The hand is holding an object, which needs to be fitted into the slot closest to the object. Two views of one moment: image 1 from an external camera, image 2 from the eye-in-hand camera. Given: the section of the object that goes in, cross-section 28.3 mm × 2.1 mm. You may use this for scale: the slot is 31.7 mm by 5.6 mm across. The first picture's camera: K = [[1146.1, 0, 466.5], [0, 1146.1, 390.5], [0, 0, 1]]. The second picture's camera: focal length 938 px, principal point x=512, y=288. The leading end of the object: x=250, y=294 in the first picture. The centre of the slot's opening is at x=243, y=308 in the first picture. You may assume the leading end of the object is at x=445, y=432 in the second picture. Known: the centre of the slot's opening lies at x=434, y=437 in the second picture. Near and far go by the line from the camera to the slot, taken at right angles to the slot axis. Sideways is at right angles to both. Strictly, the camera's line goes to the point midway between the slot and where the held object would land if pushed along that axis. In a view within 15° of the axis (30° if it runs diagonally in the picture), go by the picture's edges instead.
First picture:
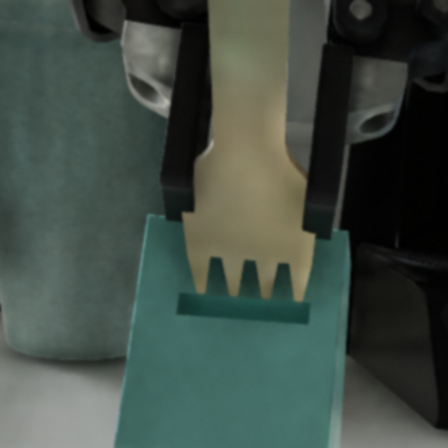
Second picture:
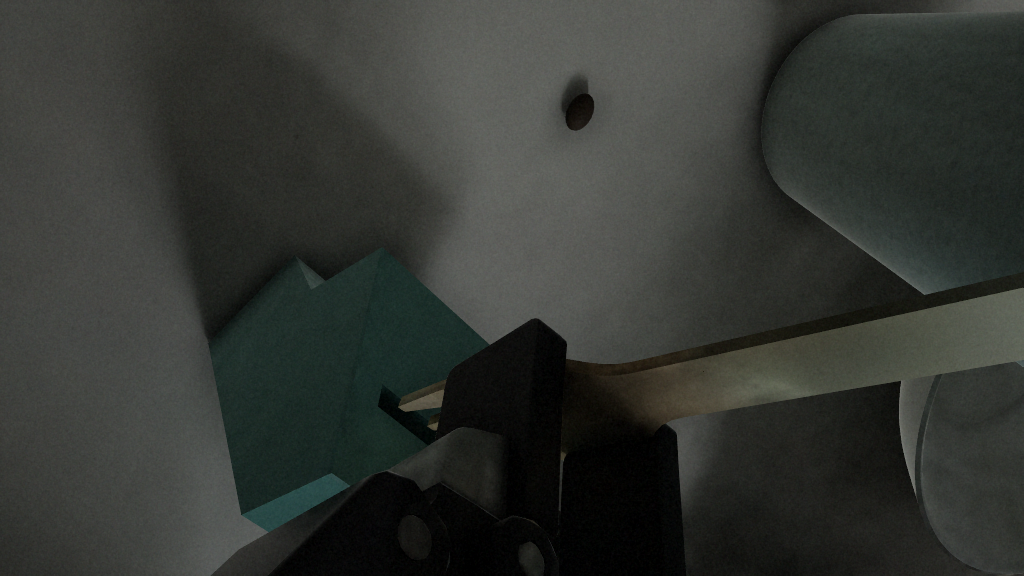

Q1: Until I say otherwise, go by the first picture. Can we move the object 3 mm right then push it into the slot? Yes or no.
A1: No. That move goes the wrong way. Swing the object's tail end 11 deg left and 15 deg to the near side, pivoting on its leading end. Twist it 2 deg clockwise, as seen from its tail end. Move the object 3 mm left. Then guide it straight in.
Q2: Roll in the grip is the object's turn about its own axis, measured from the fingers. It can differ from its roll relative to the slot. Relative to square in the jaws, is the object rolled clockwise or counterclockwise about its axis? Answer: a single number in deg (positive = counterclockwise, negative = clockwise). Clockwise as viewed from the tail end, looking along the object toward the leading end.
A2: 1
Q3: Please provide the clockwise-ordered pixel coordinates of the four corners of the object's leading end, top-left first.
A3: x=197, y=286, x=303, y=294, x=302, y=302, x=196, y=293
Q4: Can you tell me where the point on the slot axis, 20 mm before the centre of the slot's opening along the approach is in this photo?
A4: x=233, y=278
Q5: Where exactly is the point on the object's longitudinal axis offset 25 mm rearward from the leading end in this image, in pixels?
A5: x=250, y=224
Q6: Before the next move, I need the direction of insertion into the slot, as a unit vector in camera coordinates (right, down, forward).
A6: [-0.07, 0.27, 0.96]
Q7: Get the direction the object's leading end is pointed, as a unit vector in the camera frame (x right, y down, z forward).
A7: [-0.16, 0.54, 0.83]
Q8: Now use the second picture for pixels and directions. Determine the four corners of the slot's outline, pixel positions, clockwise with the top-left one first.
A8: x=382, y=384, x=484, y=466, x=482, y=488, x=377, y=406
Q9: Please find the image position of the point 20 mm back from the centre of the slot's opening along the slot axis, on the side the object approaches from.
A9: x=512, y=401
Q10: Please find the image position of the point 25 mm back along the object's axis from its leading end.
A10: x=535, y=414
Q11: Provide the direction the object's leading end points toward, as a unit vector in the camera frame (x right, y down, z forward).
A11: [-0.69, 0.23, 0.69]
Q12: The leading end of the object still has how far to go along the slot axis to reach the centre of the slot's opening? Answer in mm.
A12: 5 mm
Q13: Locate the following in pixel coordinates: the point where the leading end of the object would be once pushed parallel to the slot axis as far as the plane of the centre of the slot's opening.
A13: x=426, y=441
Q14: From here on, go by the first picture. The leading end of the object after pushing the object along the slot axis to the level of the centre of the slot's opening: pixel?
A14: x=252, y=301
